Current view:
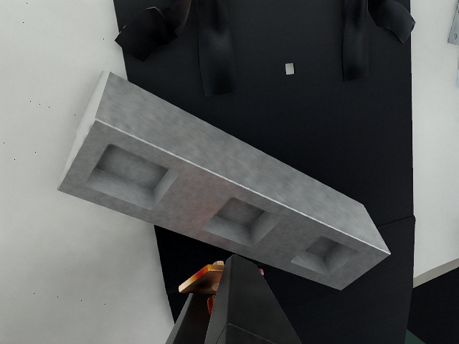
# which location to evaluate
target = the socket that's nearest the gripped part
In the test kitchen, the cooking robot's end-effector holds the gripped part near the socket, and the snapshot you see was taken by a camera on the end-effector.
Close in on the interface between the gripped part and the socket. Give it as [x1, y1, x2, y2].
[70, 94, 320, 344]
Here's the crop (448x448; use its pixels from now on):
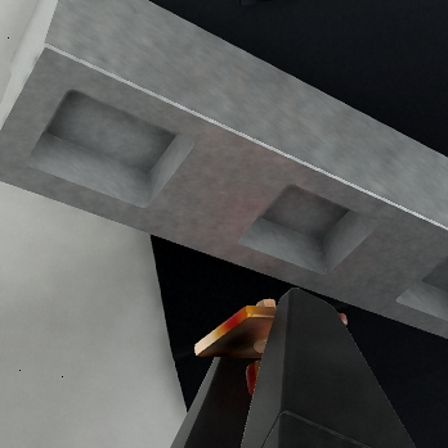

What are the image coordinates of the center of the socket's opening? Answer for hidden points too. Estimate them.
[308, 232]

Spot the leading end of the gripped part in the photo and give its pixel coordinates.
[265, 302]

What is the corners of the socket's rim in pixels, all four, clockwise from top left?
[288, 182], [381, 222], [326, 276], [235, 242]

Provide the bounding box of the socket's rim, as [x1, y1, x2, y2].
[235, 182, 381, 276]

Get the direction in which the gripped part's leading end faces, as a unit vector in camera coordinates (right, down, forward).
[-0.20, -0.79, 0.57]

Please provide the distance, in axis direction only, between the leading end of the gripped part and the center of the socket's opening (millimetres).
17 mm

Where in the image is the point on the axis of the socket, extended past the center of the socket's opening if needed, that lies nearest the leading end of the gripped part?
[320, 294]

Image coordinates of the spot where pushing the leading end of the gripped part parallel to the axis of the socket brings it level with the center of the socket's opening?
[258, 240]

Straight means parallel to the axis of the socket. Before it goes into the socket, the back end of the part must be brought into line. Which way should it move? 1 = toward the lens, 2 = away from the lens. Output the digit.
1

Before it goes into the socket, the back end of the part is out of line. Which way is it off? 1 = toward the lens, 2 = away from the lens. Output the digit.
2

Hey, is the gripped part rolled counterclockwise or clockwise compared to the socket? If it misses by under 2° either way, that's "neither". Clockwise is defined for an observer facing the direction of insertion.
neither

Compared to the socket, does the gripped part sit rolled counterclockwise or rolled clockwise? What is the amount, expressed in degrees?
counterclockwise, 1°

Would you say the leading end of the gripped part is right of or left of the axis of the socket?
left

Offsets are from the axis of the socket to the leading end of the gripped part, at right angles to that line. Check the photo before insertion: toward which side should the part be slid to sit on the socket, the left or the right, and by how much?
The right, 11 mm

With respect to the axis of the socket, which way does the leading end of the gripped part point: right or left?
left

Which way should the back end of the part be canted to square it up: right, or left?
It should be canted left.
